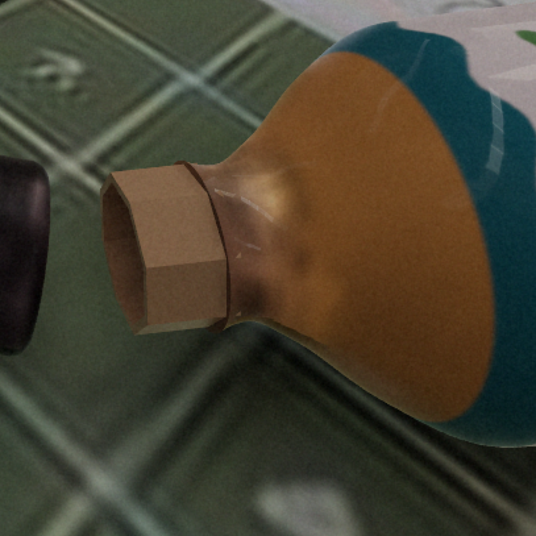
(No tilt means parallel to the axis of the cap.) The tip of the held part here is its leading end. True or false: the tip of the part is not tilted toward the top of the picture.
True
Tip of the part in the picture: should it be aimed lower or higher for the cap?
higher
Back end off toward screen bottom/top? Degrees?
Toward screen top, 15.8°
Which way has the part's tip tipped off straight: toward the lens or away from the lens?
Toward the lens, by 1.6°.
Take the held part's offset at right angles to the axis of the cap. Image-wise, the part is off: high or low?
High
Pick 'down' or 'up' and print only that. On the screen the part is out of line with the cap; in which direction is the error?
up
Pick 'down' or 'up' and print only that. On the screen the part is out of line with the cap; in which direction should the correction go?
down
